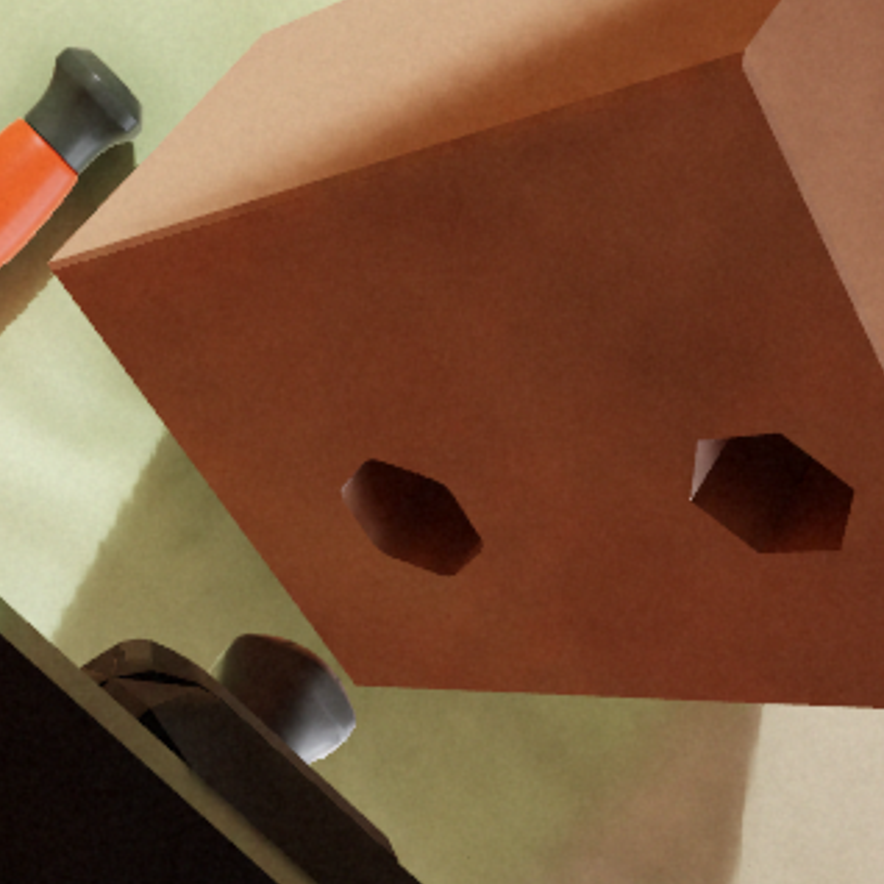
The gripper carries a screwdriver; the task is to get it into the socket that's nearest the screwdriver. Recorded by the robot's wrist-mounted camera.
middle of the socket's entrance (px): (410, 519)
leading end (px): (299, 671)
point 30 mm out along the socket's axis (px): (278, 703)
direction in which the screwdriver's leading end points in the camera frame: [0.55, -0.72, 0.42]
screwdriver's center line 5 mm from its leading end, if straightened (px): (275, 705)
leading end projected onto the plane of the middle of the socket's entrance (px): (425, 496)
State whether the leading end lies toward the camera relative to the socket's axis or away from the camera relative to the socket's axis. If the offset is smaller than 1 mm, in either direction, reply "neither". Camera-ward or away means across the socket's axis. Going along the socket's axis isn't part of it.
toward
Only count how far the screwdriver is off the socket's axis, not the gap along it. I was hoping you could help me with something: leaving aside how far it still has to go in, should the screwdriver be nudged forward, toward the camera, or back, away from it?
back
